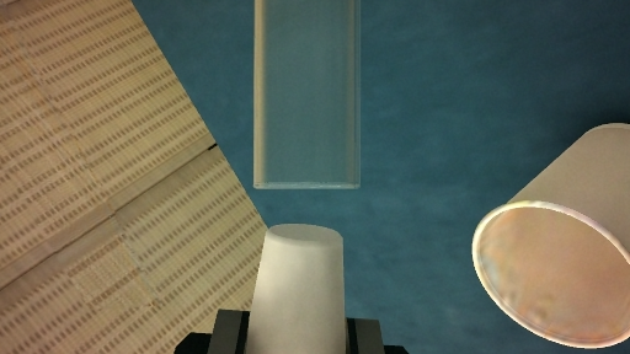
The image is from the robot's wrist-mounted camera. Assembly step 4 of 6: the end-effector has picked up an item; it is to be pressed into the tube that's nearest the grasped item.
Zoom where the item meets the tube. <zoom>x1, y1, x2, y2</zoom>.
<zoom>170, 80, 440, 350</zoom>
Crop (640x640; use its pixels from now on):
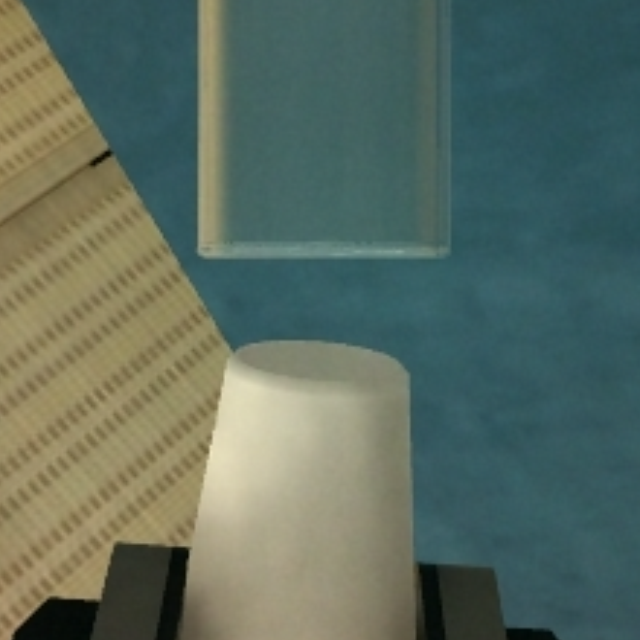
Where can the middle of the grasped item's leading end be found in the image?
(318, 360)
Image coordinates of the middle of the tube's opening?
(324, 257)
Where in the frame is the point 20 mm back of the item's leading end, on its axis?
(299, 588)
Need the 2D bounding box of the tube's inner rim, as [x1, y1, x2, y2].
[212, 257, 436, 257]
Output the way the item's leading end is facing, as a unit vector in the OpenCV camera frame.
[0.08, -0.98, -0.16]
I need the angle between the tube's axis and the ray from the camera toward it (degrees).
90 degrees
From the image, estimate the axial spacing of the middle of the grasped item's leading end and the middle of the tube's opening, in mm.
8.5 mm
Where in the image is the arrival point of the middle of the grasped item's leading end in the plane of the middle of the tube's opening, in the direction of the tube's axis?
(319, 257)
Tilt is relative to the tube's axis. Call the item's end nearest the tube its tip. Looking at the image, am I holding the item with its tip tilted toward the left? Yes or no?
No
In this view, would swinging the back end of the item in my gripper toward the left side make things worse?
Yes
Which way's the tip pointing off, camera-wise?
Toward the camera.
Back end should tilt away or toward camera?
toward
